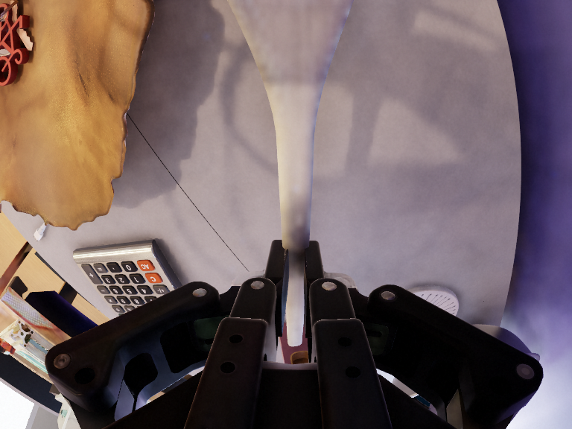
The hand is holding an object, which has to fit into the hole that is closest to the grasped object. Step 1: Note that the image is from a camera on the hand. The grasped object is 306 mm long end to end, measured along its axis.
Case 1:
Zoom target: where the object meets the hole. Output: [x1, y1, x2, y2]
[240, 300, 340, 400]
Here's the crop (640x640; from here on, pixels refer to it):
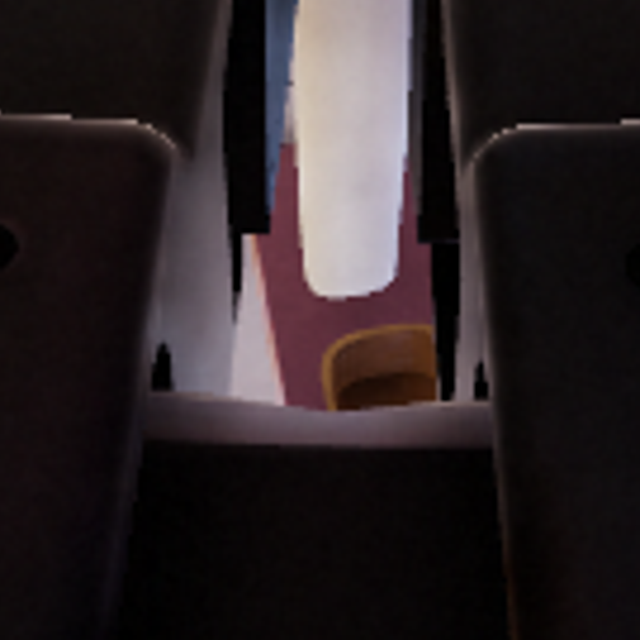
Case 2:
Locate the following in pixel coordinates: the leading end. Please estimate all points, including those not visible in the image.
[349, 265]
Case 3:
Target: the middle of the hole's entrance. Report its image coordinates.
[393, 380]
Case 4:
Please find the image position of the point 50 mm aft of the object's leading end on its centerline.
[348, 88]
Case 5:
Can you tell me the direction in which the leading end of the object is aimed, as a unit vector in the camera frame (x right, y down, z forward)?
[0.03, 0.73, 0.69]
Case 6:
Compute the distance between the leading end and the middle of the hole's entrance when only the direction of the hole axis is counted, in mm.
28.5 mm
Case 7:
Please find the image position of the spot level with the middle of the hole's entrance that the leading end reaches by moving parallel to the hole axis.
[351, 361]
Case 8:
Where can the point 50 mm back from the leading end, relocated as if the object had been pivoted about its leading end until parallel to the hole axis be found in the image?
[343, 39]
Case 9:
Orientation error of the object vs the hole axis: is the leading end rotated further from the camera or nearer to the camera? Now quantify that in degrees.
Further, 7 deg
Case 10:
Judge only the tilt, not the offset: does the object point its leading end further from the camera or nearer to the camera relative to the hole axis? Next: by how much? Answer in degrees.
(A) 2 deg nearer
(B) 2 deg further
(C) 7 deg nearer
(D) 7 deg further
D
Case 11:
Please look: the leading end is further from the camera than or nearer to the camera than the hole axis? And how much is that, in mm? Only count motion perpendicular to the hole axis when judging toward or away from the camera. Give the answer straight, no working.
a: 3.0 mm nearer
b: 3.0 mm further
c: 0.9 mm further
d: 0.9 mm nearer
b
